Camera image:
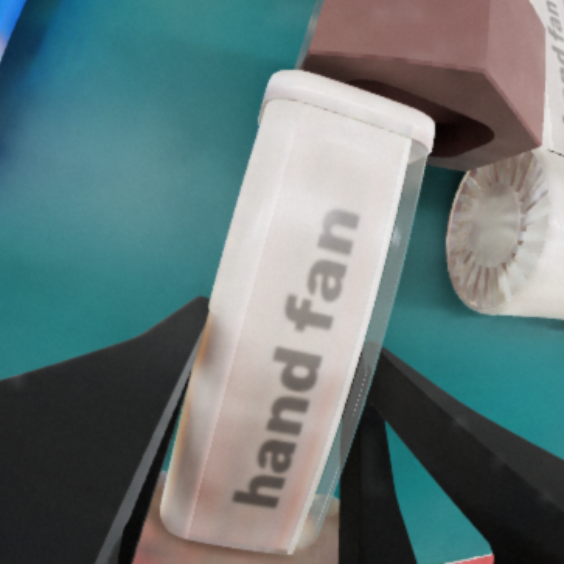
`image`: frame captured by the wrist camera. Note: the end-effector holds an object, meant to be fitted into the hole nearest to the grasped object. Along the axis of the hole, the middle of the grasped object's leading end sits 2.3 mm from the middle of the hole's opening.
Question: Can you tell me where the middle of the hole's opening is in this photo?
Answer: [406, 124]

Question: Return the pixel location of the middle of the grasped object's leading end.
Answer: [346, 111]

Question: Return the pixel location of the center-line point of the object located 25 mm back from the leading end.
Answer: [319, 217]

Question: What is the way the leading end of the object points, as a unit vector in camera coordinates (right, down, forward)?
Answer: [0.26, -0.95, 0.16]

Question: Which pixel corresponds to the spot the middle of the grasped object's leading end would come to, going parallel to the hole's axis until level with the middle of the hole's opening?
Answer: [348, 102]

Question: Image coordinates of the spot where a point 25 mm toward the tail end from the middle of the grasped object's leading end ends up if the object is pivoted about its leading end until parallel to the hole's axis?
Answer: [318, 216]

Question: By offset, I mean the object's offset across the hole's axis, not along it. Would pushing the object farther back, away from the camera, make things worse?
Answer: No

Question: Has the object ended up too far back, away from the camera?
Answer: No

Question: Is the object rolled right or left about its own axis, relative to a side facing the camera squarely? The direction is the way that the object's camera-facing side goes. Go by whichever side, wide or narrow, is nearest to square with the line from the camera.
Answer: Right

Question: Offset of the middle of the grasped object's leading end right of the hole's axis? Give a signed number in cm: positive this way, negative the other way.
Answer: -1.45

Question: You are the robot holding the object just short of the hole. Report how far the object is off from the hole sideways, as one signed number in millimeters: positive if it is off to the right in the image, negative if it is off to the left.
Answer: -14.5 mm

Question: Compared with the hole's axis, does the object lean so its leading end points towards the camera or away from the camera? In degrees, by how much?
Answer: 1° towards

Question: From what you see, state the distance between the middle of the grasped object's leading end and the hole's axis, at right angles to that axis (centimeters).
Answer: 1.52
